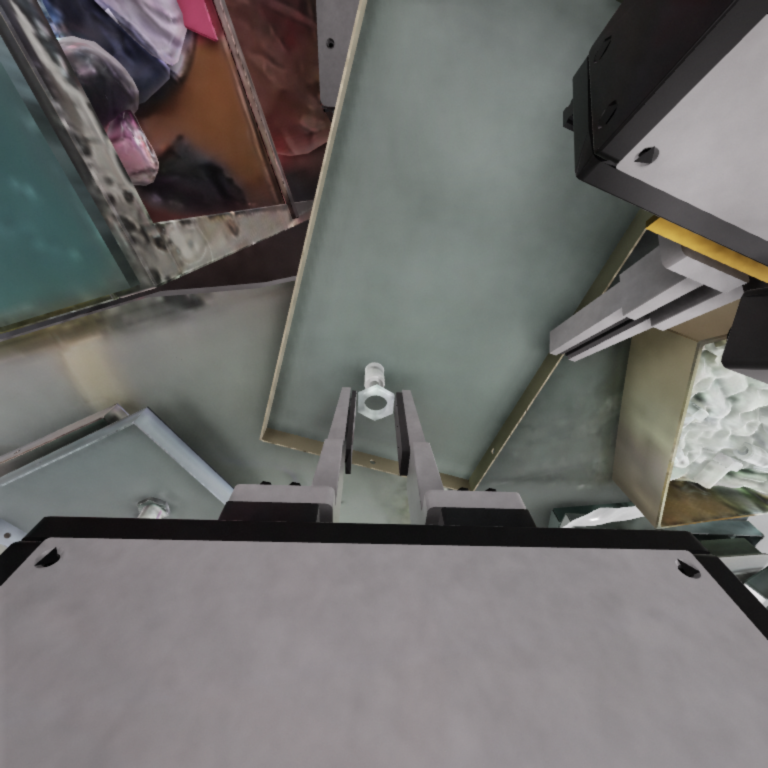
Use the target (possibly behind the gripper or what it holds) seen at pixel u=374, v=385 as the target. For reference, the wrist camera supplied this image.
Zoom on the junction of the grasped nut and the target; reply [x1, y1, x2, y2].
[310, 330, 410, 430]
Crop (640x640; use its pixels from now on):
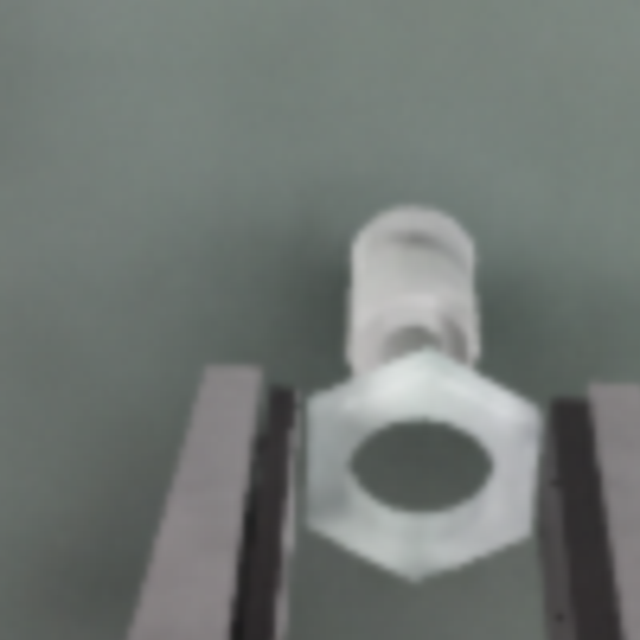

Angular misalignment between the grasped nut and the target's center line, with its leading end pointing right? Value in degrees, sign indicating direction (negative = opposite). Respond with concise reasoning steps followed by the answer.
Leading end at [421, 453]
10 mm back along its center line: [420, 532]
If it were straight, that would be at [422, 526]
The difference has a component of 2.5 px left
At about 13.82 px/mm, that's 2.5 / 13.82 = 0.2 mm
Its back end leans asin(0.2 / 10) = 1° that way, so its leading end points right
So: 1

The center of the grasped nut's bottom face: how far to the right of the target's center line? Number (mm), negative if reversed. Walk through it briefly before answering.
Leading end at [421, 453], target at [413, 355]
Gap along the axis ≈ 20.5 mm
Pushed straight on, it lands at [420, 326]
Its miss has a component of 6.8 px right
Scale that way ≈ 11.86 px/mm
Offset = 6.8 / 11.86 = 0.6 mm
So: 0.6

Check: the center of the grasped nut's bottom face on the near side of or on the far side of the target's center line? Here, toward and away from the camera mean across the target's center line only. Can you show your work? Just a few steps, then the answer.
Leading end at [421, 453], target at [413, 355]
Gap along the axis ≈ 20.5 mm
Pushed straight on, it lands at [420, 326]
Its miss has a component of 29.2 px to the near side
Scale that way ≈ 10.4 px/mm
Offset = 29.2 / 10.4 = 2.8 mm
So: Near side

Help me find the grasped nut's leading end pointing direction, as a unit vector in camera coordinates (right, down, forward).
[-0.01, -0.53, 0.85]
